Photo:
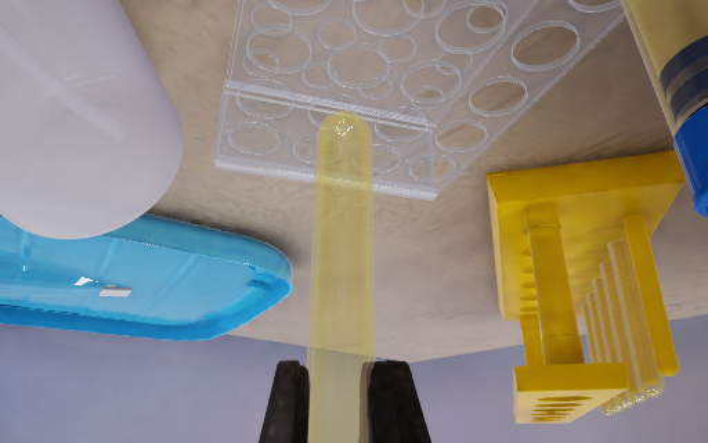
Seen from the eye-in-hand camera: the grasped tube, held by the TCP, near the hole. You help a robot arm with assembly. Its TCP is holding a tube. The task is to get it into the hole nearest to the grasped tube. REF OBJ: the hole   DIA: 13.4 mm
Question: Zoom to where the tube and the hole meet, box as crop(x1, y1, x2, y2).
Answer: crop(210, 0, 550, 340)
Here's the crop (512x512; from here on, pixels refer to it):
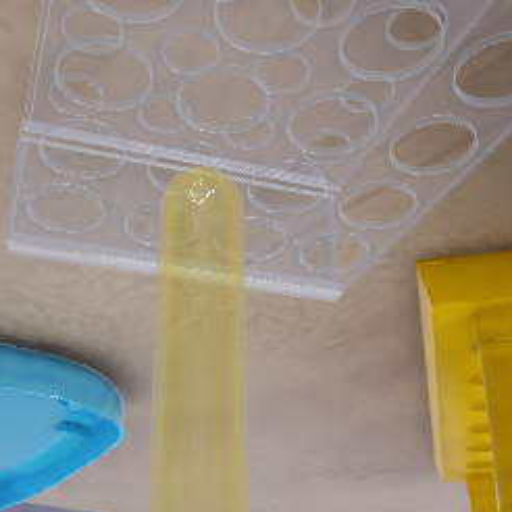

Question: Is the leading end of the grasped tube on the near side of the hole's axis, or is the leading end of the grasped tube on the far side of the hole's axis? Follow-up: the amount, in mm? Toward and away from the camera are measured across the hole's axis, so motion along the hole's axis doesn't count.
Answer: near side, 2 mm

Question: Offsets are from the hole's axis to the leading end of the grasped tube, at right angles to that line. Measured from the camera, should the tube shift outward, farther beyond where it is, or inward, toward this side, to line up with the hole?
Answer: Outward

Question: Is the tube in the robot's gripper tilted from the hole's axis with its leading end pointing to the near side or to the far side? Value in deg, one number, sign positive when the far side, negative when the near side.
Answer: 1

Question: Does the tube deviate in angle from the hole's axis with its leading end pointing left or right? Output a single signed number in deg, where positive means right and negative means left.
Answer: 0

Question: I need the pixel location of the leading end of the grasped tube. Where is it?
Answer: [202, 174]

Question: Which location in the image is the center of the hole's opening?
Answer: [223, 104]

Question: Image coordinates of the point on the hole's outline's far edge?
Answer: [222, 132]

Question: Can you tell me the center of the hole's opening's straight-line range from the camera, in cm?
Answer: 12.6 cm

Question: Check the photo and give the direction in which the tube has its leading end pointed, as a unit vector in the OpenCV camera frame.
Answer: [0.01, -0.91, 0.42]

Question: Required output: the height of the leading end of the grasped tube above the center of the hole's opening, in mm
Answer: 14 mm

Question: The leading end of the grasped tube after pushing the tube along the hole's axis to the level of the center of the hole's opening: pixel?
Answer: [203, 94]
